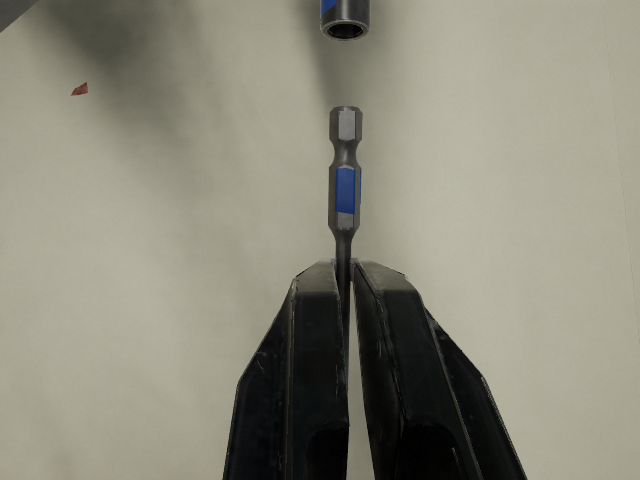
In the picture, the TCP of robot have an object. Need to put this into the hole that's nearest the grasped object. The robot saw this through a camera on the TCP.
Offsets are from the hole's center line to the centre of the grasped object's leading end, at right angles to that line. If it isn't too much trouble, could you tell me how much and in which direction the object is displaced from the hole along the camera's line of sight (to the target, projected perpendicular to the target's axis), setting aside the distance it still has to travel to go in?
2.8 mm away from the camera
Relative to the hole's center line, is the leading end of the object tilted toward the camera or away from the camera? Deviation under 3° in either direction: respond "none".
toward
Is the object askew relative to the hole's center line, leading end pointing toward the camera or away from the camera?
toward
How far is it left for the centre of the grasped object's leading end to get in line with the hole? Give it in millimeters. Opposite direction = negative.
0.4
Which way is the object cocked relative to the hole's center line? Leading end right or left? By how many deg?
0°
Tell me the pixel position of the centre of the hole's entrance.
(345, 31)
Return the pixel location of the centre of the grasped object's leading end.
(346, 107)
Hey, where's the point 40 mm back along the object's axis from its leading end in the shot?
(342, 289)
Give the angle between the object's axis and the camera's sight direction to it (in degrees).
84°
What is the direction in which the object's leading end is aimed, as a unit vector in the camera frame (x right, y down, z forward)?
[0.01, -0.99, -0.16]
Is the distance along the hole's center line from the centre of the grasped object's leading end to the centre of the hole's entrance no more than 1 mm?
no
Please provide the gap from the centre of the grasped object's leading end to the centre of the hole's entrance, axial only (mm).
14.9 mm
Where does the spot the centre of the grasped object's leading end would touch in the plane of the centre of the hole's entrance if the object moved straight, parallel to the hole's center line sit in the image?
(347, 36)
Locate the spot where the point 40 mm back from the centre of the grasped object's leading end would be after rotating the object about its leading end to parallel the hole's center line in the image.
(343, 293)
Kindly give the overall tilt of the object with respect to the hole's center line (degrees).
8°
